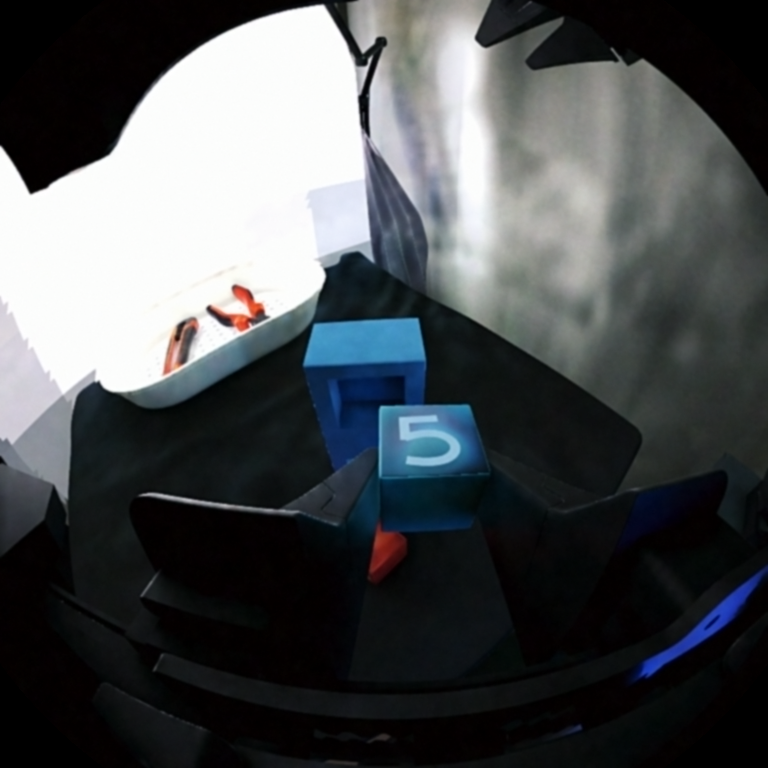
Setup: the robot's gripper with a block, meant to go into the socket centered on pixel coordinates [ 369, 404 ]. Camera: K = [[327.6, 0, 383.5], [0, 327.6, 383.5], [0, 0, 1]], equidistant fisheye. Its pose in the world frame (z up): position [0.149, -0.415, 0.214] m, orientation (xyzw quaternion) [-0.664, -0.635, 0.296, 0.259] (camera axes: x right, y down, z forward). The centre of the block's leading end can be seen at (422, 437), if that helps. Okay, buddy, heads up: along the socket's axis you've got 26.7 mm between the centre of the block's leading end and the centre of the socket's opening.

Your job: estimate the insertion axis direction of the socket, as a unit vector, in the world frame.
[-1.00, 0.00, 0.00]
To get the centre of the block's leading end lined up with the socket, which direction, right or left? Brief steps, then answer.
Leading end at (422, 437), socket at (369, 404)
Gap along the axis ≈ 26.7 mm
Pushed straight in, it lands at (415, 384)
Its miss has a component of 47.1 px right
Scale that way ≈ 2.37 px/mm
Offset = 47.1 / 2.37 = 19.9 mm
So: left
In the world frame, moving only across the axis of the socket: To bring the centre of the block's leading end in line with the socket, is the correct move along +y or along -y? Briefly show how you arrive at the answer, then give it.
Move right ≈ -19.8 mm, along [0.00, 1.00, -0.01]
Move to the far side ≈ 10.5 mm, along [0.00, -0.01, -1.00]
y: -19.8 × 1.0 + 10.5 × -0.01 = -19.9 mm
So: -y
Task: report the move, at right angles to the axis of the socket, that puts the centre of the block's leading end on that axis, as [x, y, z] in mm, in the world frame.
[0.0, -19.9, -10.3]
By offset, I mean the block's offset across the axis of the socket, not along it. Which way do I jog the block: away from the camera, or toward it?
away
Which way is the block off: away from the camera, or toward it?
toward
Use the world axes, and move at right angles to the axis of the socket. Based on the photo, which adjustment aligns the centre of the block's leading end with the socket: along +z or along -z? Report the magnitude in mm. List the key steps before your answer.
Move right ≈ -19.8 mm, along [0.00, 1.00, -0.01]
Move to the far side ≈ 10.5 mm, along [0.00, -0.01, -1.00]
z: -19.8 × -0.01 + 10.5 × -1.0 = -10.3 mm
So: -z, 10.3 mm
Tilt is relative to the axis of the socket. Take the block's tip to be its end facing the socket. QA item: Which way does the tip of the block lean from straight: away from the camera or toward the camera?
The tip leans 8° away from the camera.
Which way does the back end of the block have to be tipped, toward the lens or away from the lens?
Away from the lens
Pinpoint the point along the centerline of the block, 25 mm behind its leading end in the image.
(429, 494)
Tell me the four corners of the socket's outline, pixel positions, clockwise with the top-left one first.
(327, 379), (407, 375), (406, 426), (338, 429)
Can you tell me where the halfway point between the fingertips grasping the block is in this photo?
(418, 461)
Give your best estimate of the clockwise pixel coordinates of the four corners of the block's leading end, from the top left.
(379, 404), (469, 403), (457, 462), (380, 465)
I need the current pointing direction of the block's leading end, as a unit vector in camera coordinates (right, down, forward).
[-0.01, -0.58, 0.82]
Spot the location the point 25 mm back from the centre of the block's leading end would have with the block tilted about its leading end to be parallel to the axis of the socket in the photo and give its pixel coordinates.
(429, 500)
